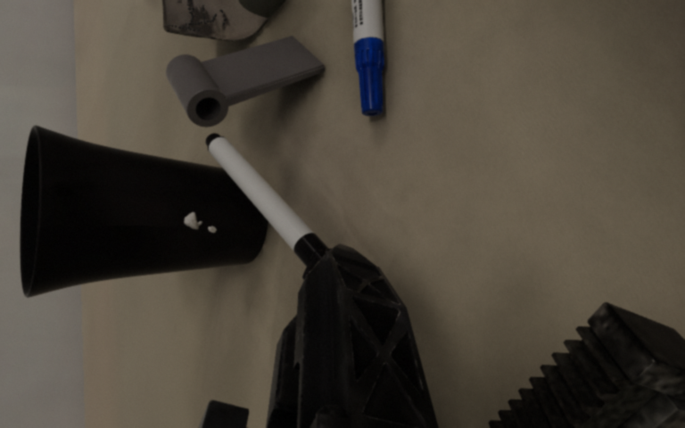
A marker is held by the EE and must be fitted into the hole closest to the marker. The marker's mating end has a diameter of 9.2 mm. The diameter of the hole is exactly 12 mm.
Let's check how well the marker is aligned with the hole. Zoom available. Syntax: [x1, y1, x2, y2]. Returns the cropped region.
[160, 80, 290, 210]
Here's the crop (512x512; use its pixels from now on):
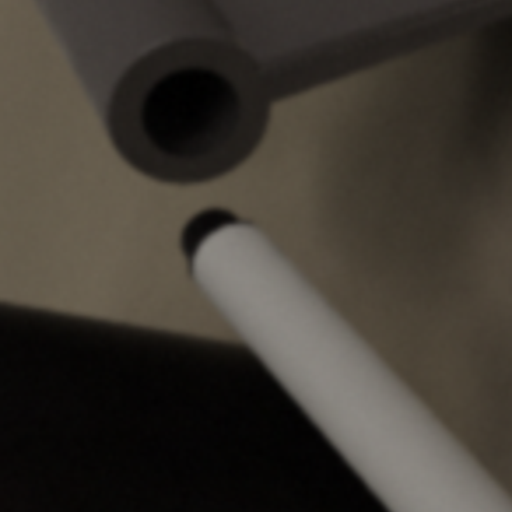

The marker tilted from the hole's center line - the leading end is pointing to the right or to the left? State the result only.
left

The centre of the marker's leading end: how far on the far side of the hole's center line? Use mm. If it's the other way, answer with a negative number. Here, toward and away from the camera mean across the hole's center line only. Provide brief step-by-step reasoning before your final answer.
Leading end at [210, 235], hole at [191, 113]
Gap along the axis ≈ 29.6 mm
Pushed straight in, it lands at [133, 105]
Its miss has a component of 34.3 px nearer to the camera
Scale that way ≈ 7.46 px/mm
Offset = 34.3 / 7.46 = 4.6 mm
Final answer: -4.6

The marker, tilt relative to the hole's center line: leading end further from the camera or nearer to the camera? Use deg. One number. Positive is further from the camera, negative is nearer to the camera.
-3

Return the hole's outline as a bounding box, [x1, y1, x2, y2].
[141, 68, 239, 156]

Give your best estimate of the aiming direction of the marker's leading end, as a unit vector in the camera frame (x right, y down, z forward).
[-0.60, -0.59, 0.54]
